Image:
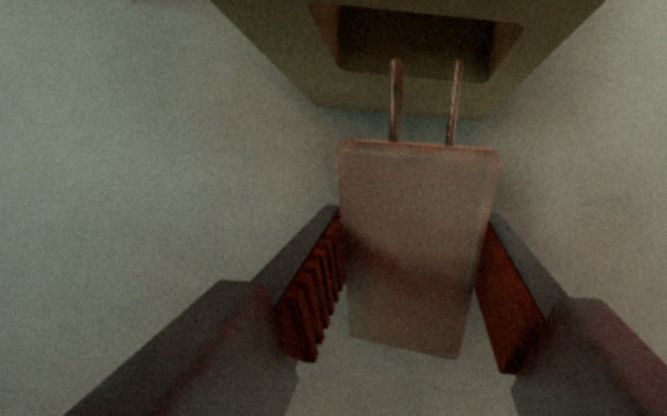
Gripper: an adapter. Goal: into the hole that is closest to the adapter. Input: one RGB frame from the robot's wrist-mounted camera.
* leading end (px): (427, 61)
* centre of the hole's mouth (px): (415, 52)
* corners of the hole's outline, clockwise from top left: (303, 1), (528, 24), (485, 84), (339, 70)
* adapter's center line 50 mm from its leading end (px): (412, 276)
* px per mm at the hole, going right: 5.0
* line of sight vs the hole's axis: 65 degrees
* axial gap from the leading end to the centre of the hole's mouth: 1 mm
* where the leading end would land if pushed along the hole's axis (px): (428, 53)
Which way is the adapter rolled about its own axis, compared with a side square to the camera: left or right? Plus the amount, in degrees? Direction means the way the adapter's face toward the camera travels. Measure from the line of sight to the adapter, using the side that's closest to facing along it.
left, 10 degrees
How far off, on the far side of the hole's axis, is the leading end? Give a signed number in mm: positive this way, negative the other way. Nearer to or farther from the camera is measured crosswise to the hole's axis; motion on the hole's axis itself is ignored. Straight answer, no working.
0
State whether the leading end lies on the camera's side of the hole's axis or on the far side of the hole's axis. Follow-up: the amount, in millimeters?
0 mm
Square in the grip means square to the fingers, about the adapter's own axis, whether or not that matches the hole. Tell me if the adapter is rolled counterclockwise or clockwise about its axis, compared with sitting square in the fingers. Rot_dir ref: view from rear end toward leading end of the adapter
counterclockwise
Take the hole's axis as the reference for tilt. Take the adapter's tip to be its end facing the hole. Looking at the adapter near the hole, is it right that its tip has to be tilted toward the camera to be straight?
No
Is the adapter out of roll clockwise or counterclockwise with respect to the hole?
counterclockwise
